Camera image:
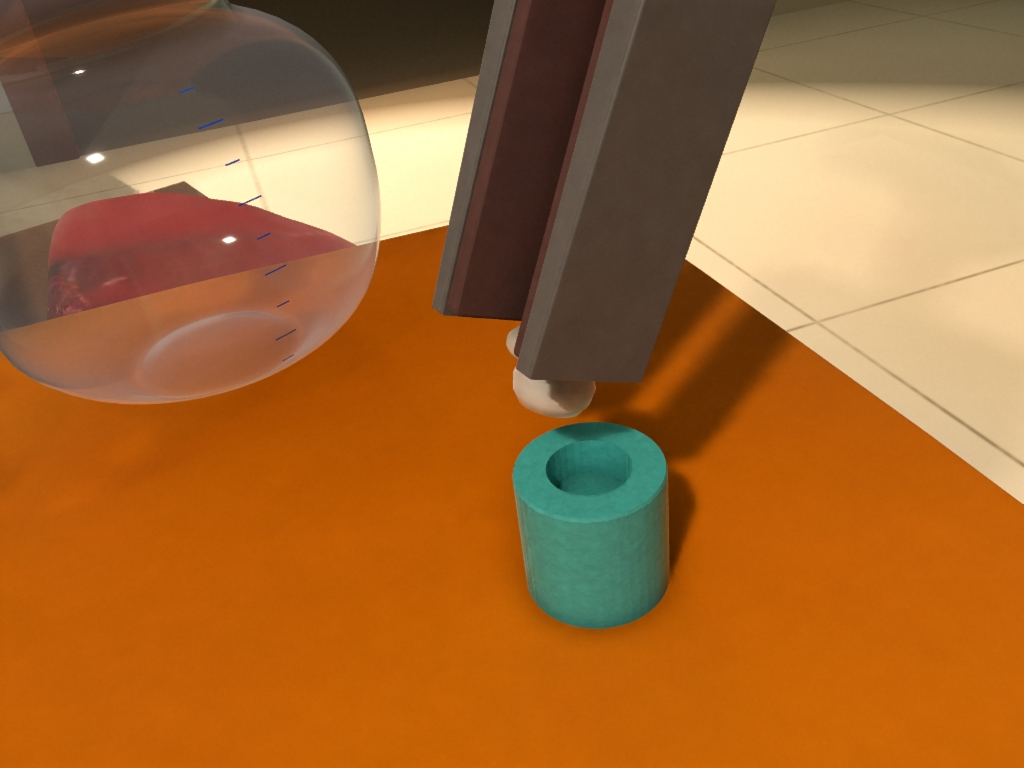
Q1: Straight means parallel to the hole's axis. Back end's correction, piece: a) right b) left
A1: b

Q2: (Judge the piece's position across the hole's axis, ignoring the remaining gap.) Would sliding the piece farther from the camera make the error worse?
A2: Yes

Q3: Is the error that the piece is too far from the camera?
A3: Yes

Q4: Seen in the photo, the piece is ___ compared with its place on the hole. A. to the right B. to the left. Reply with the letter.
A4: B

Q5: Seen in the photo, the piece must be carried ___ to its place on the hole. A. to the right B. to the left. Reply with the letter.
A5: A

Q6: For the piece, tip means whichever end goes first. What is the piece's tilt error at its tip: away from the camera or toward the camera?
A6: The tip is off by 12° toward the camera.

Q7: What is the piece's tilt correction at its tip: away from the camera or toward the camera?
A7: The tip needs 12° away from the camera.
